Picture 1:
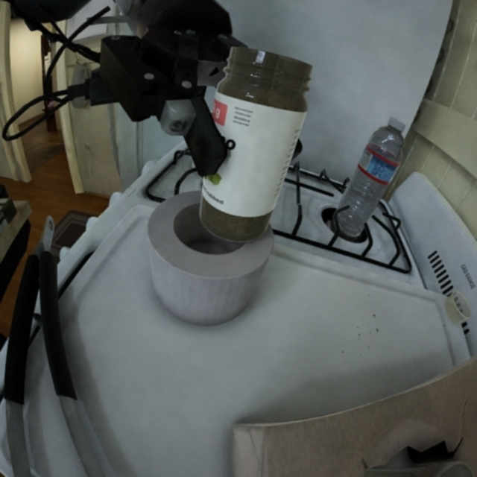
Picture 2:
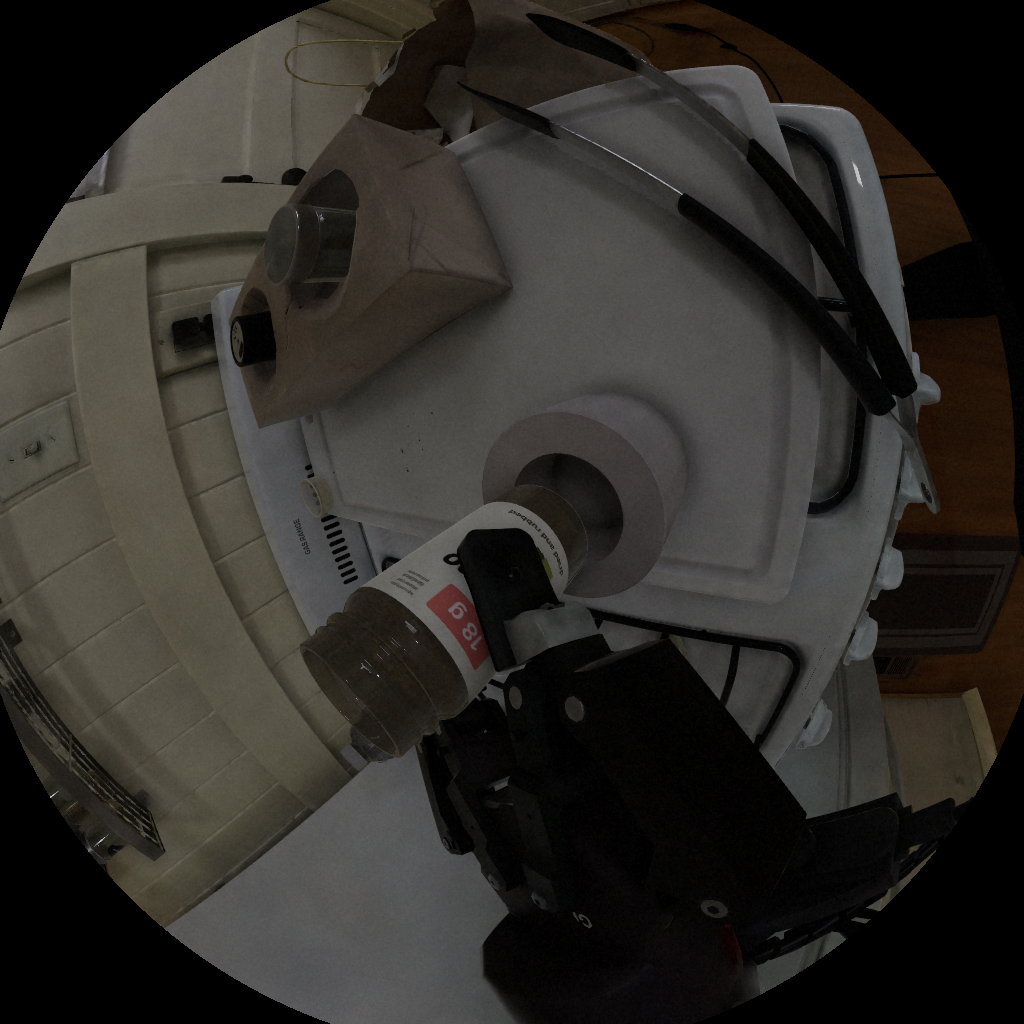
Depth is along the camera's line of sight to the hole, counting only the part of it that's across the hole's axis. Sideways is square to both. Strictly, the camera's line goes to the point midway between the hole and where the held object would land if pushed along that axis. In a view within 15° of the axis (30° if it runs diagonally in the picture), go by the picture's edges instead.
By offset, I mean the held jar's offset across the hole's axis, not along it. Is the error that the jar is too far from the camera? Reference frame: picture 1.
Yes
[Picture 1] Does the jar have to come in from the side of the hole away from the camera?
Yes
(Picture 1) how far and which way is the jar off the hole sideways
12.8 mm right
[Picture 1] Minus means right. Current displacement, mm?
-12.8 mm
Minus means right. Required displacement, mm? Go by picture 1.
12.8 mm
